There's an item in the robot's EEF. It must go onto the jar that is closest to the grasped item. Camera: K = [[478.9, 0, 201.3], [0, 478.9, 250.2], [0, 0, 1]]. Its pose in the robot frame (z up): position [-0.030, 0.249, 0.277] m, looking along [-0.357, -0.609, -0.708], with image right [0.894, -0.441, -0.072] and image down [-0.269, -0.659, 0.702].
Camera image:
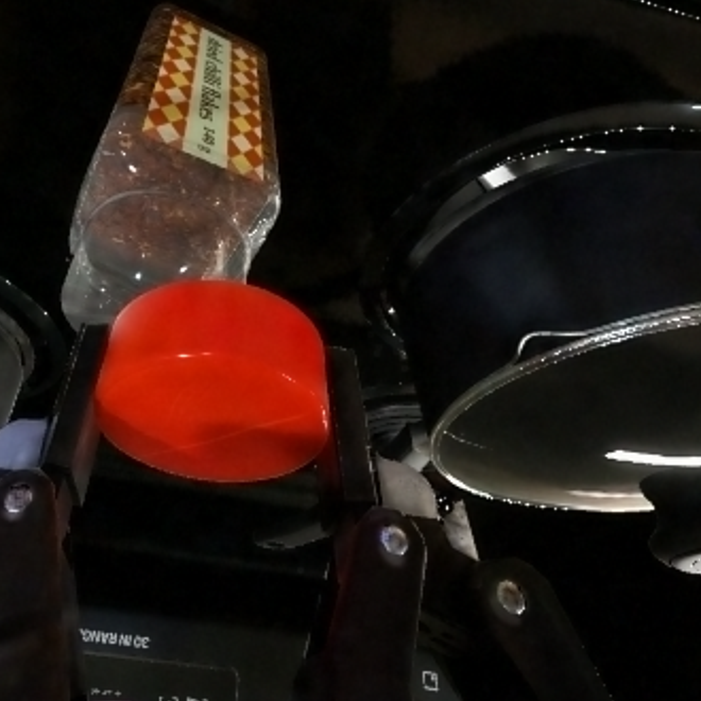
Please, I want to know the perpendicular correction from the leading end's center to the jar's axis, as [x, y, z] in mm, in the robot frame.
[-13.0, 12.2, 0.0]
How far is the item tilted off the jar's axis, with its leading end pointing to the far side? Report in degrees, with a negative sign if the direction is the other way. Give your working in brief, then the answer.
If it were straight, the item would be seen about 57° from end-on
It's seen about 53° from end-on
Its rear end leans 57 - 53 = 4° to the near side, so its leading end points to the far side
Answer: 4
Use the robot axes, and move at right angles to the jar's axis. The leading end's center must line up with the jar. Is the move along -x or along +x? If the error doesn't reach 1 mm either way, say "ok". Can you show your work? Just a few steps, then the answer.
Move right ≈ -17.5 mm, along [0.85, -0.53, 0.00]
Move to the far side ≈ -3.6 mm, along [-0.53, -0.85, 0.00]
x: -17.5 × 0.85 + -3.6 × -0.53 = -13.0 mm
Answer: -x
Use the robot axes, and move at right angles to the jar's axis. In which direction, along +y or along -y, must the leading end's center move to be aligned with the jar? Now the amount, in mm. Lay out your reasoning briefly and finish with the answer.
Move right ≈ -17.5 mm, along [0.85, -0.53, 0.00]
Move to the far side ≈ -3.6 mm, along [-0.53, -0.85, 0.00]
y: -17.5 × -0.53 + -3.6 × -0.85 = 12.3 mm
Answer: 12.3 mm +y
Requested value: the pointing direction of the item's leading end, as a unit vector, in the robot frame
[-0.01, -0.07, -1.00]
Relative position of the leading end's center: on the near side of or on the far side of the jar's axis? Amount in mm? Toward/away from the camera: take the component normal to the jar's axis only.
3.6 mm to the far side
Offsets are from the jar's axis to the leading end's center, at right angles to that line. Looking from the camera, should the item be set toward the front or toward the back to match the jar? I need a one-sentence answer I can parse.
It should be set toward the front.
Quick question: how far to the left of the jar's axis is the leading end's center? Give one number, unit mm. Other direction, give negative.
-17.5
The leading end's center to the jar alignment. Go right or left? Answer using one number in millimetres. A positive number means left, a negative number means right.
17.5
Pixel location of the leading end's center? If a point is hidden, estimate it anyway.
[215, 353]
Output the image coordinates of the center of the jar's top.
[153, 316]
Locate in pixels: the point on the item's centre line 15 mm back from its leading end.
[210, 403]
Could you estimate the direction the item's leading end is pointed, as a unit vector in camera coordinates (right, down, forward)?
[0.10, -0.65, 0.75]
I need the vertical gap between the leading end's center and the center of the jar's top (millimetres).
7.1
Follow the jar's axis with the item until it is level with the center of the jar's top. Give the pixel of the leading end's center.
[216, 331]
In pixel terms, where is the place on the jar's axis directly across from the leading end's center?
[149, 338]
